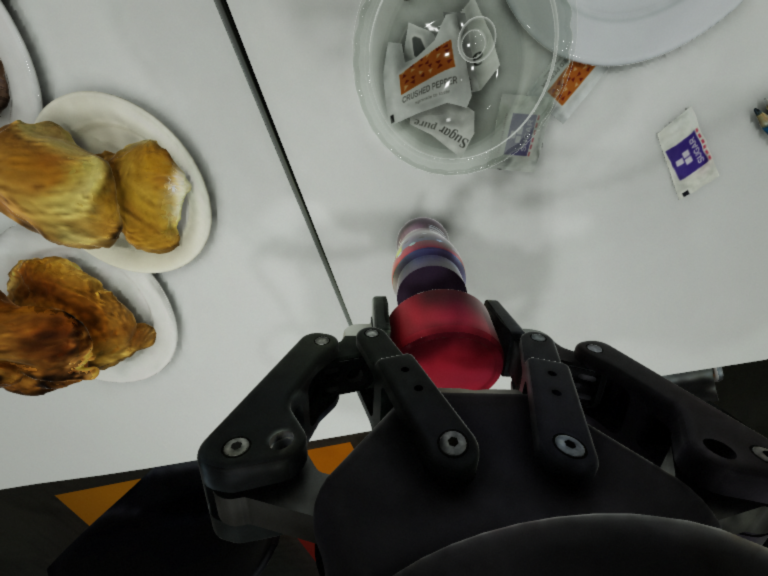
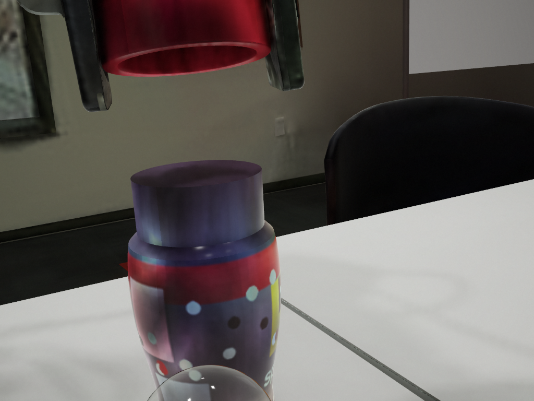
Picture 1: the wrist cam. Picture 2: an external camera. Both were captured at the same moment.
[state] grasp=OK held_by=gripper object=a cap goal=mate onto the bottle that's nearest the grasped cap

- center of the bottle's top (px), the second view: [197, 172]
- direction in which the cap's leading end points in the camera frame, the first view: [0.01, -0.59, 0.80]
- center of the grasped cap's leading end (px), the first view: [437, 329]
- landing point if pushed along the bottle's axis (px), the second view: [197, 172]
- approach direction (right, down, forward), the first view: [0.05, -0.43, 0.90]
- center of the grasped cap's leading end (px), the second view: [188, 61]
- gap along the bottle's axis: 34.6 mm
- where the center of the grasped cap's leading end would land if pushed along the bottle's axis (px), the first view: [431, 297]
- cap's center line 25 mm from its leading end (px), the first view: [443, 368]
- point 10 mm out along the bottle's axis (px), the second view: [194, 141]
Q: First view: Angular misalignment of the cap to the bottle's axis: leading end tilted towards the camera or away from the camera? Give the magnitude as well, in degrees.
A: towards, 11°
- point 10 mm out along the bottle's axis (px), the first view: [433, 306]
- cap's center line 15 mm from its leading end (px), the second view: [181, 11]
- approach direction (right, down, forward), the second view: [0.05, 0.97, 0.25]
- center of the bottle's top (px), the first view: [431, 297]
